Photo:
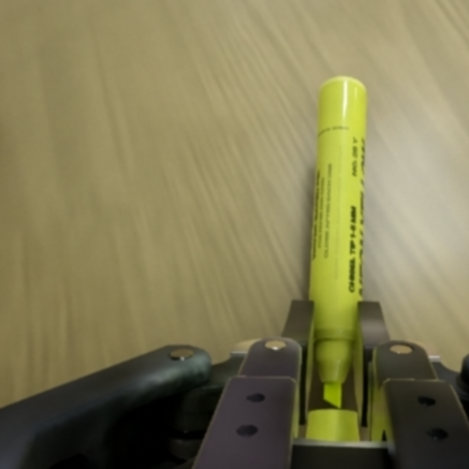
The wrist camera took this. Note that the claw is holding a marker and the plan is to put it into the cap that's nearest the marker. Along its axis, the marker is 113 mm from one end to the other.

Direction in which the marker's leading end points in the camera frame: [-0.03, 0.94, -0.33]
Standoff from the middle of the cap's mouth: 0.8 mm
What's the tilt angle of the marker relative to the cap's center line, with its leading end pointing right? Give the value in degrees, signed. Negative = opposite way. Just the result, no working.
-1
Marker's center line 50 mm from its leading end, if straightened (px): (337, 256)
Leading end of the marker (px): (335, 408)
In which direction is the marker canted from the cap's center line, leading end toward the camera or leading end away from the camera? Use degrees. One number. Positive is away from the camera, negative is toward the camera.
7
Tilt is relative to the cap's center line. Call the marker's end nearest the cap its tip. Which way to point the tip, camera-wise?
Toward the camera.
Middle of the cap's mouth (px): (332, 413)
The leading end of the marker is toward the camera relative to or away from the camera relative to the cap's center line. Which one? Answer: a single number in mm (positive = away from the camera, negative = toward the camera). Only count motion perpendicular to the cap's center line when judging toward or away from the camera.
-4.5
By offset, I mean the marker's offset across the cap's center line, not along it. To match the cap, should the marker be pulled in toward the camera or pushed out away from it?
Pushed out
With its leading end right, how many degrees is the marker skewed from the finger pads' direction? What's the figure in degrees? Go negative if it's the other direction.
0
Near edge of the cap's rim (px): (332, 409)
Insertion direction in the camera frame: [-0.01, 0.89, -0.45]
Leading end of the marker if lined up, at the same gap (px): (332, 410)
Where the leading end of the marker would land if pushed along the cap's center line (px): (335, 411)
